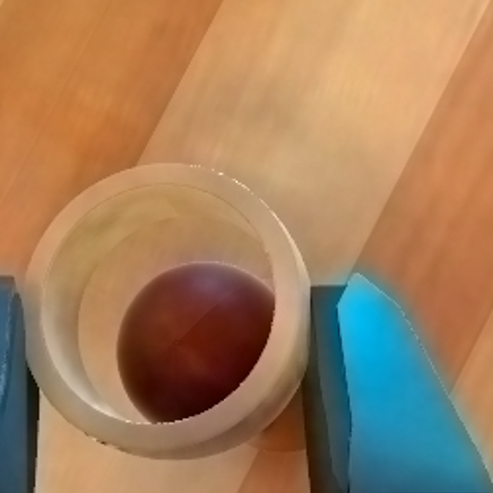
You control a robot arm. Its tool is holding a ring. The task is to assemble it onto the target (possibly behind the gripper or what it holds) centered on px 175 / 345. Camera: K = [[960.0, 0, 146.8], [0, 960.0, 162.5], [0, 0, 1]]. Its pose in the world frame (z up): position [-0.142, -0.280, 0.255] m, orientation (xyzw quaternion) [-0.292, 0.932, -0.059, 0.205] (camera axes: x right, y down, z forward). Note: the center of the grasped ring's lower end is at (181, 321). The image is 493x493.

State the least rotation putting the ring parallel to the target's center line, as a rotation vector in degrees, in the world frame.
[-8, -1, 0]
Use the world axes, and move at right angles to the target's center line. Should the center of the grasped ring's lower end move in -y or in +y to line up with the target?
+y
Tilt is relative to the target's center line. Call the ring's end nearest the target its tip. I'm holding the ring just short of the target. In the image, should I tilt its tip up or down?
Up
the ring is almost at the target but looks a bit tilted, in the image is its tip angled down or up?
its tip is angled down.
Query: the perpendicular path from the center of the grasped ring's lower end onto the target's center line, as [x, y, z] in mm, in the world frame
[-0.3, 4.0, 0.0]
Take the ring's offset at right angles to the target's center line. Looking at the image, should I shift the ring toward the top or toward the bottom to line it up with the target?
Shift it toward the bottom of the image.
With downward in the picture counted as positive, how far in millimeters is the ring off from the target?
-4 mm
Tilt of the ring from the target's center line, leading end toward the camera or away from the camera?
away
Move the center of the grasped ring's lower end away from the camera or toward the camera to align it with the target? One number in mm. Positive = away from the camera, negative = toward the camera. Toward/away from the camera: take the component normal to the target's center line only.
1
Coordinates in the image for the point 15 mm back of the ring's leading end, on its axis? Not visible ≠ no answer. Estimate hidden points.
(155, 299)
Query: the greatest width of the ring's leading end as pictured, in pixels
269 px
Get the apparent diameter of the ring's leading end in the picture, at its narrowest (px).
255 px
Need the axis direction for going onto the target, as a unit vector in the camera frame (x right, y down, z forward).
[0.35, 0.23, 0.91]
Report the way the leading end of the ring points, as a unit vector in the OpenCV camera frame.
[0.28, 0.35, 0.90]
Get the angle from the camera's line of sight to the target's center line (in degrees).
19.0°
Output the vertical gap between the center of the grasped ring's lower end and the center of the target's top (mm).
4 mm
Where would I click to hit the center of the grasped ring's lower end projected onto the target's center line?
(167, 343)
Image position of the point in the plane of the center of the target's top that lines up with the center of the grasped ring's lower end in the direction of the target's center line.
(189, 323)
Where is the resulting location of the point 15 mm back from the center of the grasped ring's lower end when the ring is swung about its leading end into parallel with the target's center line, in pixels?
(147, 312)
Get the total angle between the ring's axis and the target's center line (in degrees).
8.0°
